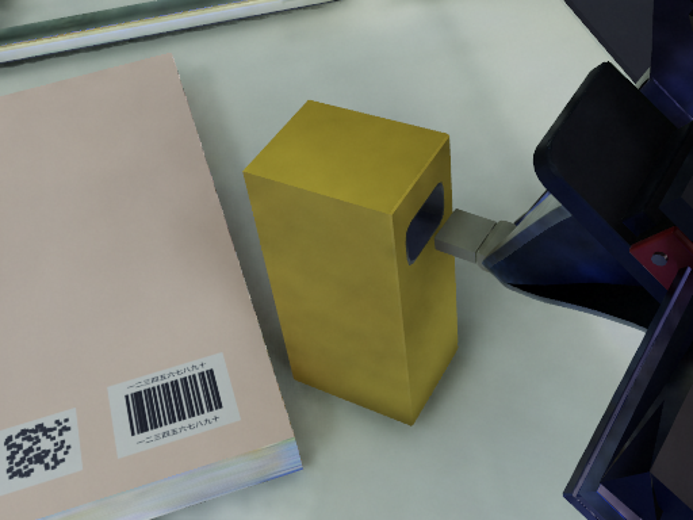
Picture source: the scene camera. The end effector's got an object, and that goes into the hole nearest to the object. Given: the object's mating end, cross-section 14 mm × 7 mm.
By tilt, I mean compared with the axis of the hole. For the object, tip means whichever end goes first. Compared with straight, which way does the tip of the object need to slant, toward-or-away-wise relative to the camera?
Toward the camera
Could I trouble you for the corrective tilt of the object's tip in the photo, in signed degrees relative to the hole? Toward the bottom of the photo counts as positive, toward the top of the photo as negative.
+3°
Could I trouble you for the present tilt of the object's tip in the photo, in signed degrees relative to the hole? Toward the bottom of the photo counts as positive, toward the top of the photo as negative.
-3°
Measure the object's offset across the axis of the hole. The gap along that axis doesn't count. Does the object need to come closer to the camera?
Yes.
